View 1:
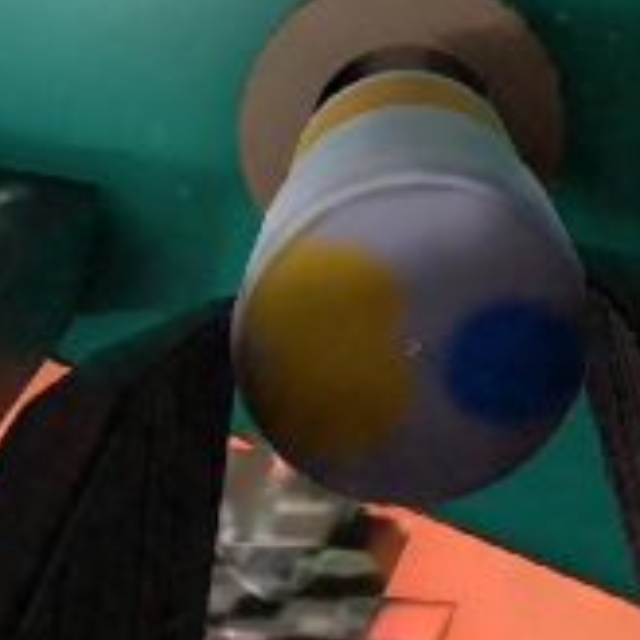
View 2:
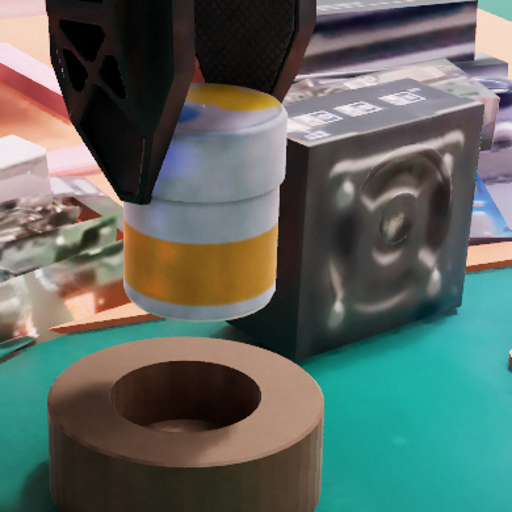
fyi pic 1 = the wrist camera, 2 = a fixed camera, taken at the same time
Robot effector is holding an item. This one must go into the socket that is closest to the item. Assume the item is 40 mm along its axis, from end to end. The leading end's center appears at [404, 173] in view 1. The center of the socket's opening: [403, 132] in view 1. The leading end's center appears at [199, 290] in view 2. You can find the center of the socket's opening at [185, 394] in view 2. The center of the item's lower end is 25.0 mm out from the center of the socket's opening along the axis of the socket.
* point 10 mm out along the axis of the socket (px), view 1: [403, 155]
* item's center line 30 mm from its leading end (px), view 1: [406, 292]
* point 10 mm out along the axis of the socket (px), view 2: [185, 351]
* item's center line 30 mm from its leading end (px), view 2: [203, 151]
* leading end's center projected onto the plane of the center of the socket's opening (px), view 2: [198, 400]
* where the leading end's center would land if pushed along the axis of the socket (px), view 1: [403, 112]

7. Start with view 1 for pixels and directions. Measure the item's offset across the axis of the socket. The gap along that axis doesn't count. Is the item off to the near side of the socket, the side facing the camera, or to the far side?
near

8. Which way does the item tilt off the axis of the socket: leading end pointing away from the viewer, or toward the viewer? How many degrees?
away, 1 deg

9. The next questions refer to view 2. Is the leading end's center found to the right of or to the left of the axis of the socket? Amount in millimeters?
right, 3 mm

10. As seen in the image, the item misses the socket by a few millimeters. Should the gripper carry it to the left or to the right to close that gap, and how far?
To the left, 3 mm
